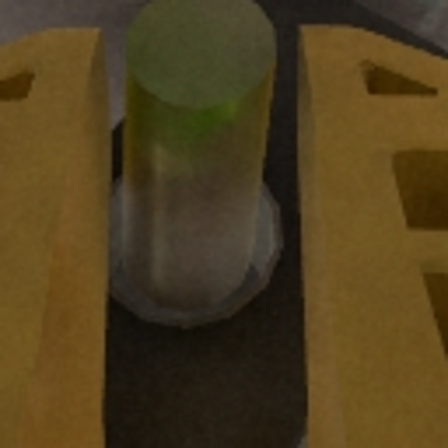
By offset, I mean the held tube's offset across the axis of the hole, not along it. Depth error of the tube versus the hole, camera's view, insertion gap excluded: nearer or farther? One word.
nearer

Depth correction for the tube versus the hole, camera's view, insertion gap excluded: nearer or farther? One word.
farther

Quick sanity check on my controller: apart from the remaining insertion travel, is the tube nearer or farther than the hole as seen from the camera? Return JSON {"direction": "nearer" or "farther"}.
{"direction": "nearer"}
